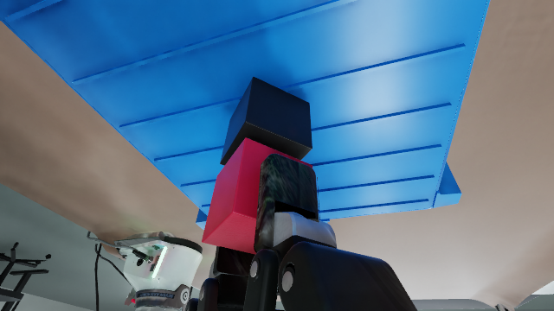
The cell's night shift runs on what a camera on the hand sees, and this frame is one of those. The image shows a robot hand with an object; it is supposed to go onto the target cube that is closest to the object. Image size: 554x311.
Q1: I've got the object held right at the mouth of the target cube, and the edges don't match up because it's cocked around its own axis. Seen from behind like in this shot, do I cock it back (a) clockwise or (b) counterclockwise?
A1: b
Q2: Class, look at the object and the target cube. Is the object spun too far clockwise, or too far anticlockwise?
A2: clockwise
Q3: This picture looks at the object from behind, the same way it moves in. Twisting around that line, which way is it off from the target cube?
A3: Clockwise.
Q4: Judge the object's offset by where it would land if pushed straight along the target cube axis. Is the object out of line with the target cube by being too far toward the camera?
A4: No
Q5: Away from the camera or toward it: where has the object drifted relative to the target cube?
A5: Away from it
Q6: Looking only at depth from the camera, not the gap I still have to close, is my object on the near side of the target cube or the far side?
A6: It's on the far side.
